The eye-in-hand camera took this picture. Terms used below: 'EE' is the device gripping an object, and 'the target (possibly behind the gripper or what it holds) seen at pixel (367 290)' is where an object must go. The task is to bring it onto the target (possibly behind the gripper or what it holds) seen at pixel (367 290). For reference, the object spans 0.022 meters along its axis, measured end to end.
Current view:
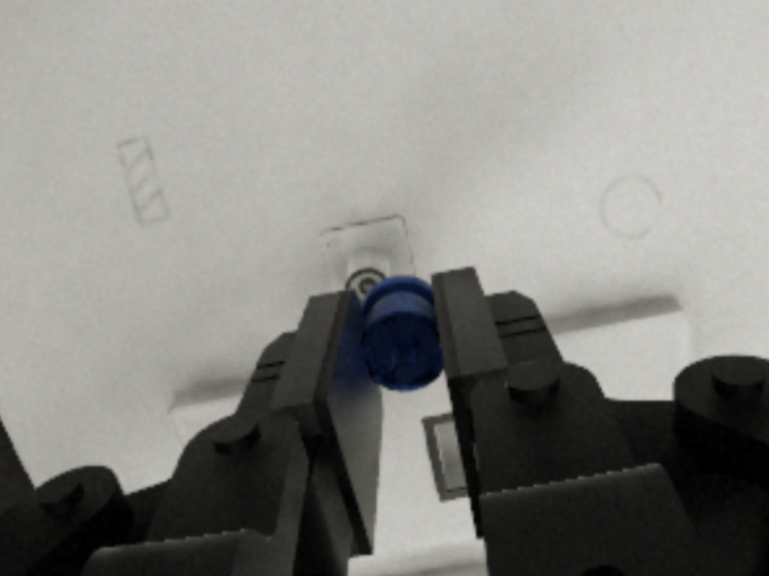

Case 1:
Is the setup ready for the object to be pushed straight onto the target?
No. Move the object 6 mm left. Then push it straight on.
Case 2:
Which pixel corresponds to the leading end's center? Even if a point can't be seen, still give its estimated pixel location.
(402, 314)
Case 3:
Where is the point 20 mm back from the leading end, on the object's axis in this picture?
(402, 368)
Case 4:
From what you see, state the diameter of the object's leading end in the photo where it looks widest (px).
86 px
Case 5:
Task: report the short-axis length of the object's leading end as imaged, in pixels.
79 px
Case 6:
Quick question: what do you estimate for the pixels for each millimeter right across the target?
5.4
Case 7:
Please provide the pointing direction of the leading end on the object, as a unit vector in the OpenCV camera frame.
[-0.03, -0.46, 0.89]
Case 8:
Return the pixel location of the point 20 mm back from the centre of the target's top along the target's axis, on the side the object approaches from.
(365, 332)
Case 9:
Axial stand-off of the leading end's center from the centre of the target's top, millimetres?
12 mm
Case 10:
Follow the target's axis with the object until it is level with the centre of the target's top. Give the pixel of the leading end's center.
(401, 290)
